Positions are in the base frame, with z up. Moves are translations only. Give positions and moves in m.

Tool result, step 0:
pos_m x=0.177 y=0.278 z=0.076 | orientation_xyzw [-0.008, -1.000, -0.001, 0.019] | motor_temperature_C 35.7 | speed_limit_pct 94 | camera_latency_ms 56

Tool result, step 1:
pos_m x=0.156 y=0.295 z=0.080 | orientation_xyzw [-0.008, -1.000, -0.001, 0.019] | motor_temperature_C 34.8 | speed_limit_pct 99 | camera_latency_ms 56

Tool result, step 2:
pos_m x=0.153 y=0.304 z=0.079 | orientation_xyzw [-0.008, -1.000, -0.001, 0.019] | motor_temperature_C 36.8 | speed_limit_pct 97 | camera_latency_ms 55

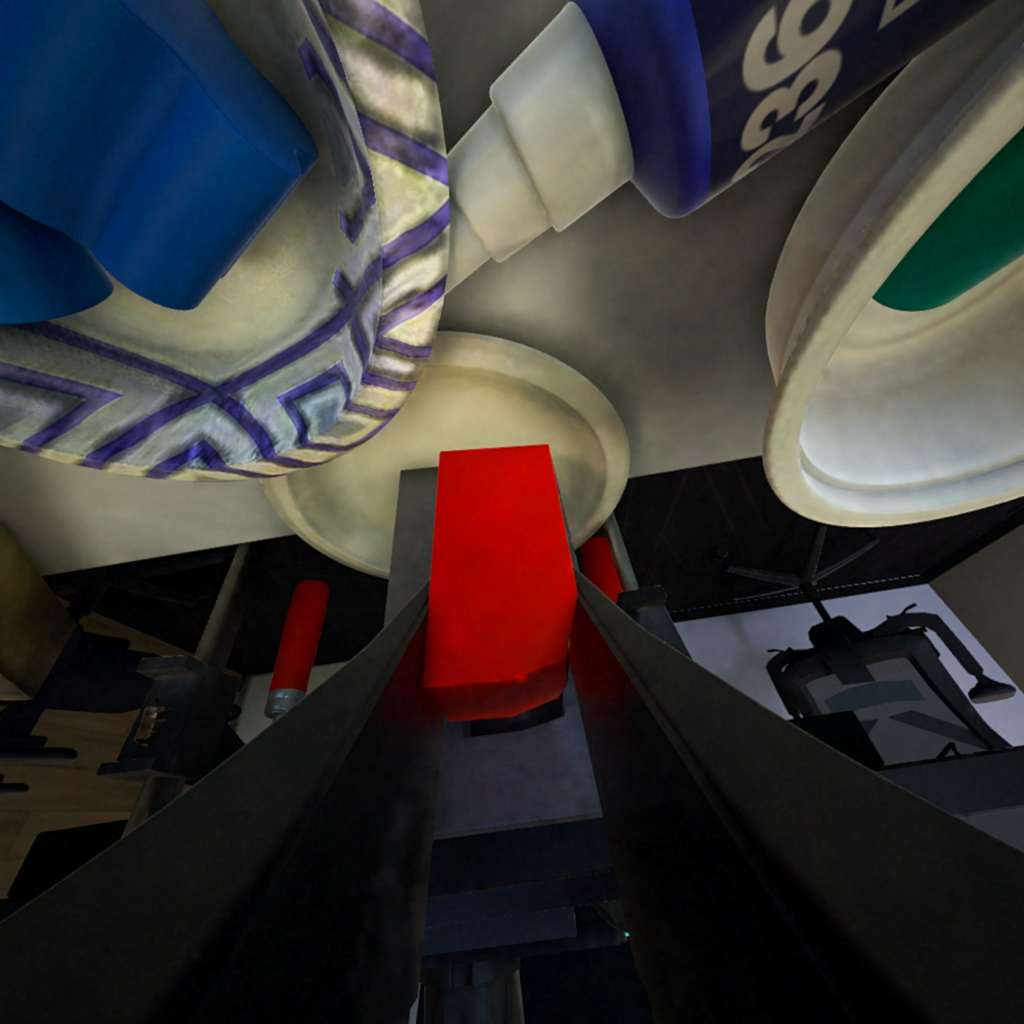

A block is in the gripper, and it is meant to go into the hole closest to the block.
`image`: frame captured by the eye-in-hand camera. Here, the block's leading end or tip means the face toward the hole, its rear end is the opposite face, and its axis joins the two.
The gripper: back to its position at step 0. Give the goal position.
x=0.177 y=0.278 z=0.076
